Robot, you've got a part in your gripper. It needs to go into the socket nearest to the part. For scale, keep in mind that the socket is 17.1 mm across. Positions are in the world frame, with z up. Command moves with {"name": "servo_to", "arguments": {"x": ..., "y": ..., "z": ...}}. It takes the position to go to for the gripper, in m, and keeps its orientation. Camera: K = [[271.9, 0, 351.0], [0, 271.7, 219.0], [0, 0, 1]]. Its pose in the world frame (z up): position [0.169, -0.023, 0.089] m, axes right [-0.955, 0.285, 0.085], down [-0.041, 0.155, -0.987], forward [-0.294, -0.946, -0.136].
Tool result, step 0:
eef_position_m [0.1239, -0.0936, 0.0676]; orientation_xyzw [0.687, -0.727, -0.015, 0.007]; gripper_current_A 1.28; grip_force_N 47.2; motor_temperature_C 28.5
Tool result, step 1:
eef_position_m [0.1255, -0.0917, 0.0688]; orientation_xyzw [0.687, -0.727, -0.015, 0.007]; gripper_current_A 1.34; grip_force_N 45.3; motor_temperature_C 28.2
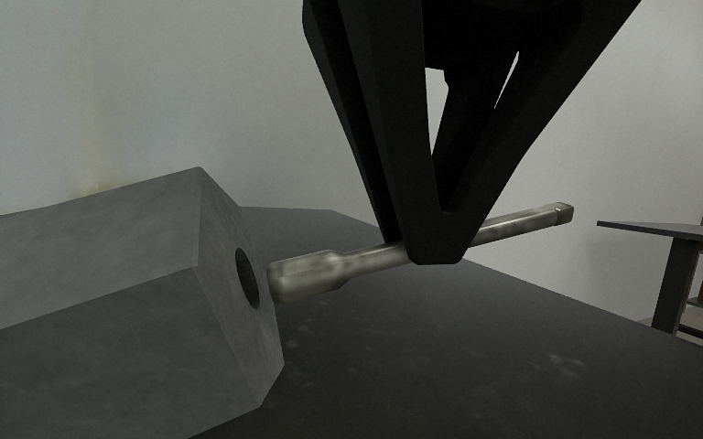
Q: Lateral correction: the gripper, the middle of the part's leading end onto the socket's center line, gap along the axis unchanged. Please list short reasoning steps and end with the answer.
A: Now at [0.1255, -0.0917, 0.0688]
Move by [0.0009, -0.0026, 0.0028]
x: 0.1255 + 0.0009 = 0.1264
y: -0.0917 - 0.0026 = -0.0943
z: 0.0688 + 0.0028 = 0.0716
Answer: {"name": "servo_to", "arguments": {"x": 0.1264, "y": -0.0943, "z": 0.0716}}

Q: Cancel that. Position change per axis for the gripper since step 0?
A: [0.0016, 0.0019, 0.0012]

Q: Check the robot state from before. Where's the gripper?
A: [0.1255, -0.0917, 0.0688]

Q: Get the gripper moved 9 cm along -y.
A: {"name": "servo_to", "arguments": {"x": 0.1255, "y": -0.1817, "z": 0.0688}}
